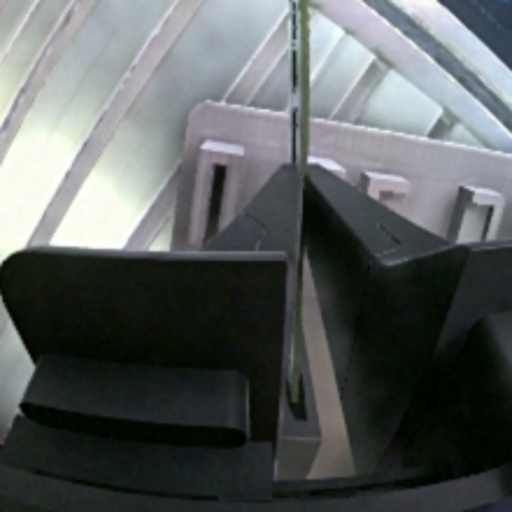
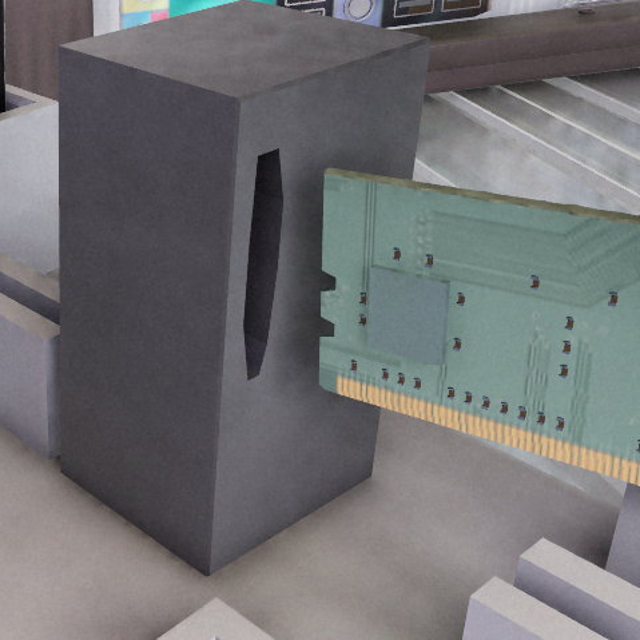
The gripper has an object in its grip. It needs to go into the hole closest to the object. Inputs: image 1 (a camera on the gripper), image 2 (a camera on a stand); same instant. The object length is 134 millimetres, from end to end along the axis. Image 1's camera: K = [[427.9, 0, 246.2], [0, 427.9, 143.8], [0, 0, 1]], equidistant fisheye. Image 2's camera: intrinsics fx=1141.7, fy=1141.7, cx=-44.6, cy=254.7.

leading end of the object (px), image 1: (291, 370)
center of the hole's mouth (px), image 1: (295, 387)
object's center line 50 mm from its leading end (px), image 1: (296, 239)
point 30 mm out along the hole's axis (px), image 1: (315, 316)
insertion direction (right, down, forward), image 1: [-0.16, 0.98, 0.14]
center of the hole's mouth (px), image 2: (262, 269)
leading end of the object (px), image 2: (322, 282)
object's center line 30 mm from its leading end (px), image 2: (570, 340)
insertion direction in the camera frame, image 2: [-0.58, -0.33, 0.74]
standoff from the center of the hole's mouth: 7 mm
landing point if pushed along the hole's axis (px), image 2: (277, 263)
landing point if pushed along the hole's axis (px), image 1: (286, 386)

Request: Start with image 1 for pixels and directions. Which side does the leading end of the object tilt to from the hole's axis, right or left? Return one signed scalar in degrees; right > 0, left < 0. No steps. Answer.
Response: 8.8

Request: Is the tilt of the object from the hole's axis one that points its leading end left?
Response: no

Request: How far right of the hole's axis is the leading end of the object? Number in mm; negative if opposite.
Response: -3

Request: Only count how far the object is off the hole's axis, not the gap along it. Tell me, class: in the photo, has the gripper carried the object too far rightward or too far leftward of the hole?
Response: It has carried it too far leftward.

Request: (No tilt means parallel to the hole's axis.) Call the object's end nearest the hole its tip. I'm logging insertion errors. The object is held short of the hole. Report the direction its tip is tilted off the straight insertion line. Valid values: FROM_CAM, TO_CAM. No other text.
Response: FROM_CAM

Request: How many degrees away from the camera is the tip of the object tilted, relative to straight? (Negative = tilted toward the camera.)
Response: 6.7°

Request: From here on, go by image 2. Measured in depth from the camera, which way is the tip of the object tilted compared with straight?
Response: Toward the camera

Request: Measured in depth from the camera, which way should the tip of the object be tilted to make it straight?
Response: Away from the camera
